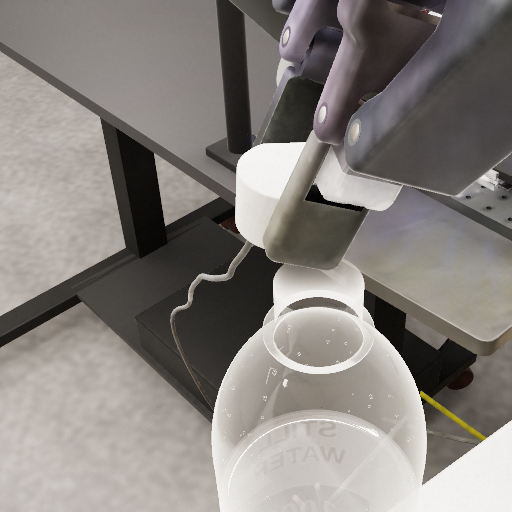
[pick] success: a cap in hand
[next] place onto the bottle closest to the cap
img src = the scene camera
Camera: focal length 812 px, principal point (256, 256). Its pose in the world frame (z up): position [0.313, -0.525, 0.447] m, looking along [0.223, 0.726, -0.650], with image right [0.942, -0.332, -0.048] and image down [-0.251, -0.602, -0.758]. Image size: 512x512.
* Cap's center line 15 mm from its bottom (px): (290, 176)
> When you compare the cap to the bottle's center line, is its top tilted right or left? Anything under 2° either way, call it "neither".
Right
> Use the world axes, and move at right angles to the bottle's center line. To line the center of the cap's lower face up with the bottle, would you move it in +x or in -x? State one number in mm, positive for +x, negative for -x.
3
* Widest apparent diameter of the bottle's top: 112 px
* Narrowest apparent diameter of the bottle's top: 80 px
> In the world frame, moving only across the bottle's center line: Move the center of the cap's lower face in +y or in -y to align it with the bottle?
-y
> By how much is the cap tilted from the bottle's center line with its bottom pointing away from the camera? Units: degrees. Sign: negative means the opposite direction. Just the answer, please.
-1.1
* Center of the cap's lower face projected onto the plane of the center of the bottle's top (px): (289, 297)
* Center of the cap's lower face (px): (287, 220)
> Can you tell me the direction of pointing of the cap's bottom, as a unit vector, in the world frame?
[-0.09, 0.01, -1.00]
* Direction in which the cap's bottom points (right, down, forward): [-0.04, 0.77, 0.64]
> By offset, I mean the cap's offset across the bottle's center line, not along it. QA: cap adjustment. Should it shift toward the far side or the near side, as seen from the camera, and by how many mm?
Near side, 13 mm
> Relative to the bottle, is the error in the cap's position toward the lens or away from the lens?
Away from the lens
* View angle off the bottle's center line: 44.3°
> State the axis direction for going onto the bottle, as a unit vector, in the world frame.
[0.00, 0.00, -1.00]
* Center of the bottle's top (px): (318, 326)
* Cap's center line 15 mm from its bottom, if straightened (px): (286, 176)
